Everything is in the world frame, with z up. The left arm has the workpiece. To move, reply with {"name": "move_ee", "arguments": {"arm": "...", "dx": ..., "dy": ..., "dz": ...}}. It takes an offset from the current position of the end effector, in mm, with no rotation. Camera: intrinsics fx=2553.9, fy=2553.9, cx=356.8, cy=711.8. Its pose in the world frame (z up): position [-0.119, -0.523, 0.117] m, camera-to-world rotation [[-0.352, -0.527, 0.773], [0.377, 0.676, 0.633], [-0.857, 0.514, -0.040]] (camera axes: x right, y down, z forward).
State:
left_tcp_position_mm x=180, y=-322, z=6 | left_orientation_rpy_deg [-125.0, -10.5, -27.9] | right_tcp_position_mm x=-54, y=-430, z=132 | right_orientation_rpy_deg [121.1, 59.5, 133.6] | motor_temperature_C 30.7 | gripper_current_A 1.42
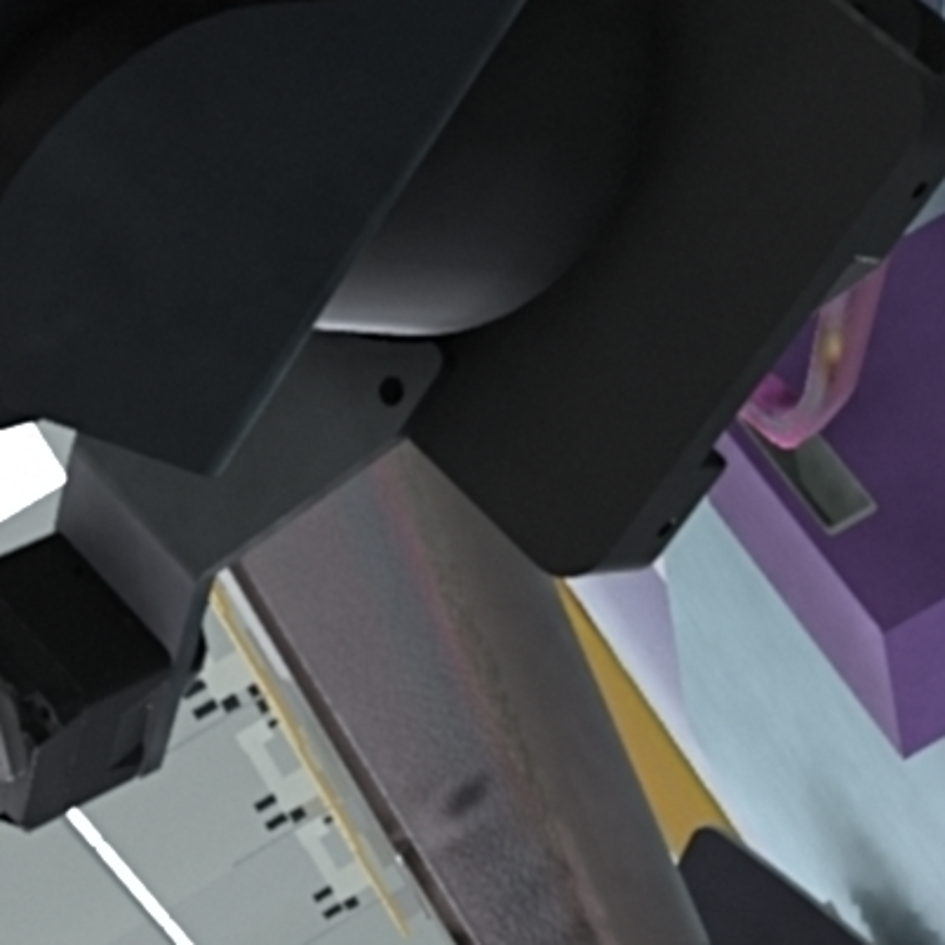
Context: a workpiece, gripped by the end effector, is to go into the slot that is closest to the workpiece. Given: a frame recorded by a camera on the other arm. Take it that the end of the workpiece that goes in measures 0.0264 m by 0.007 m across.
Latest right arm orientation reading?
[121.1, 59.5, 133.6]
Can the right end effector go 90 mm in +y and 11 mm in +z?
{"name": "move_ee", "arguments": {"arm": "right", "dx": 0, "dy": 90, "dz": 11}}
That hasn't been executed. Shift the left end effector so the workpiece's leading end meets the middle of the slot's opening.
{"name": "move_ee", "arguments": {"arm": "left", "dx": 7, "dy": 18, "dz": -5}}
